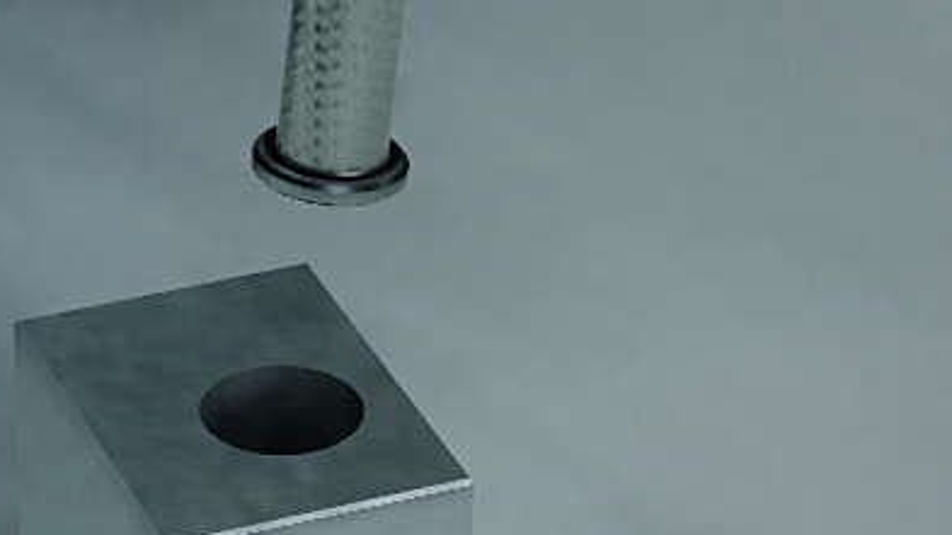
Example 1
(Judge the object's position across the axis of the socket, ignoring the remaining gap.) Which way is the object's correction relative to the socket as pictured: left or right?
Left

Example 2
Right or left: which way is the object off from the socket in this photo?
It's off to the right.

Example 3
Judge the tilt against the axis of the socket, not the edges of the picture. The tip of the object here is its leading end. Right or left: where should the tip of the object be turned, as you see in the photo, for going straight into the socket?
right

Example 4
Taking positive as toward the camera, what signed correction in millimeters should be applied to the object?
+9.7 mm

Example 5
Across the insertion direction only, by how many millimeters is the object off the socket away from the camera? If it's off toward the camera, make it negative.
+9.7 mm

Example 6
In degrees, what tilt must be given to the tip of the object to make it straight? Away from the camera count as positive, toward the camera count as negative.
+3.8°

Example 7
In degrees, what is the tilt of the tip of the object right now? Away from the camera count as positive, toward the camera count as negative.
-3.8°
